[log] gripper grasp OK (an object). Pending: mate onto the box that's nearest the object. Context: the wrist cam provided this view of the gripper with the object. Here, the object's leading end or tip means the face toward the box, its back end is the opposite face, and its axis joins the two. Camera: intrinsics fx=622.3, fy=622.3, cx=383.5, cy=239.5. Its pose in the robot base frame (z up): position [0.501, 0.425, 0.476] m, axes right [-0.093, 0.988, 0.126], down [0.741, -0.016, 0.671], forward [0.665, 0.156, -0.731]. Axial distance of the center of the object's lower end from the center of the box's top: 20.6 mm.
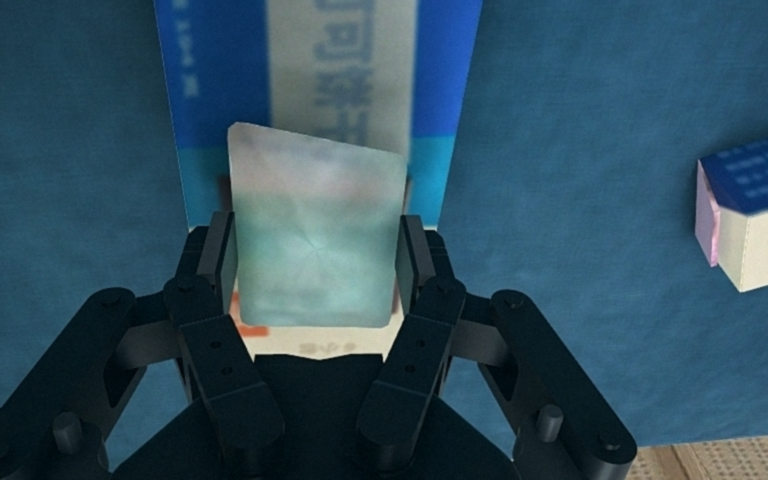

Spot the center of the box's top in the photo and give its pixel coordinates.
[318, 197]

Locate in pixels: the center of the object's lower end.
[318, 236]

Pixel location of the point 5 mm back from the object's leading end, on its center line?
[318, 245]

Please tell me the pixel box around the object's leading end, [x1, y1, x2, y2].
[228, 122, 405, 325]

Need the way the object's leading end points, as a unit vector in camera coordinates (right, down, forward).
[-0.07, -0.61, 0.79]

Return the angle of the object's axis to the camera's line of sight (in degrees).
37

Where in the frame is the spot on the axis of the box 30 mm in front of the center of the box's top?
[322, 253]

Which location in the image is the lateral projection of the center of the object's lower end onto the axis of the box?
[320, 234]

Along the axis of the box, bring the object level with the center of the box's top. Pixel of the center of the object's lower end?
[316, 199]

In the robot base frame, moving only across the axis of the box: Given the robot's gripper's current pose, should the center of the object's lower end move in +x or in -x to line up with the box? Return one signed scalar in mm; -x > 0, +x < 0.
0.8

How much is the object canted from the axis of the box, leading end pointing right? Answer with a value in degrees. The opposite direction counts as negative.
3

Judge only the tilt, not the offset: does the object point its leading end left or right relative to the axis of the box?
Right

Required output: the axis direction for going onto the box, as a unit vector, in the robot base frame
[0.00, 0.00, -1.00]

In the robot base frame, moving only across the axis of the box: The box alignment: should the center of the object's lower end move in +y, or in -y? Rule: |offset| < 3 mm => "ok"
ok

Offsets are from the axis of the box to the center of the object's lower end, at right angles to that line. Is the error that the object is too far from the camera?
Yes

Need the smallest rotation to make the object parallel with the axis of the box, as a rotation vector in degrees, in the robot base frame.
[-3, 5, 0]

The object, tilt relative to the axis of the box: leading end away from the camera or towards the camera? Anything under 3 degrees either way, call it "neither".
Away
